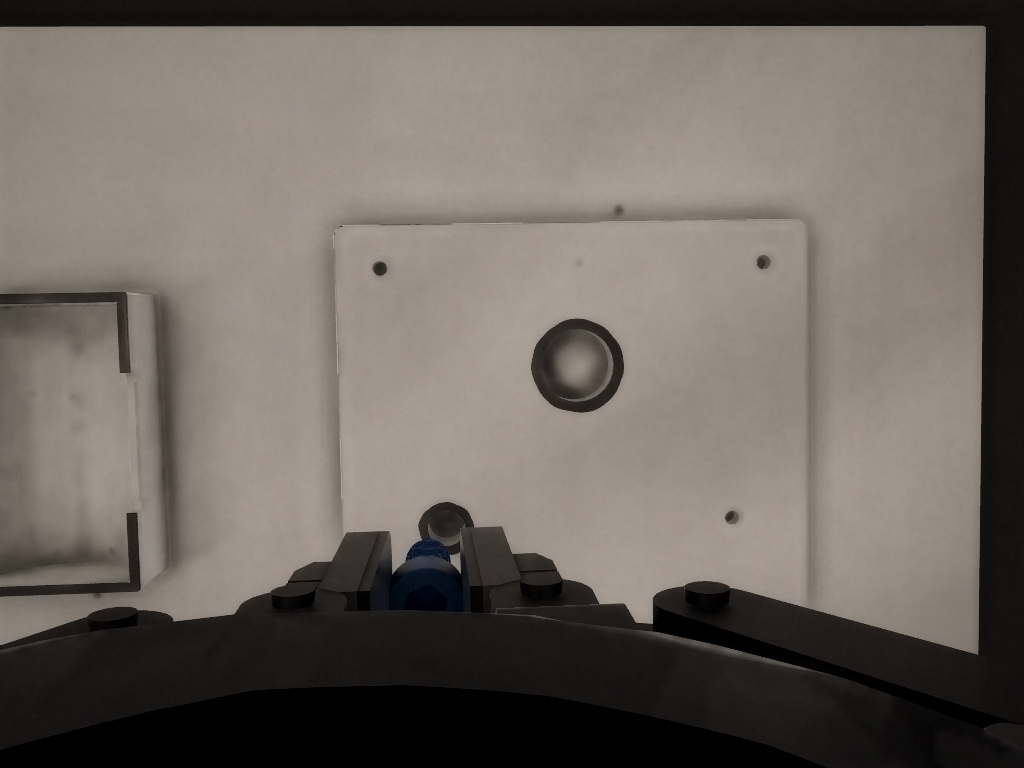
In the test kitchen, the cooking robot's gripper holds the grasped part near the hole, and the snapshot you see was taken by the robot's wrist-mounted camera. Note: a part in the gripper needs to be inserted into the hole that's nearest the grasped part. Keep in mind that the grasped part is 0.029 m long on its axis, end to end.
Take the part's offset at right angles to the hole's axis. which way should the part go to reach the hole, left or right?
right

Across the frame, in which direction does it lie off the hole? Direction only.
left

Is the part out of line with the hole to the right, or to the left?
left

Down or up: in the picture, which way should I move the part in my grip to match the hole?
down
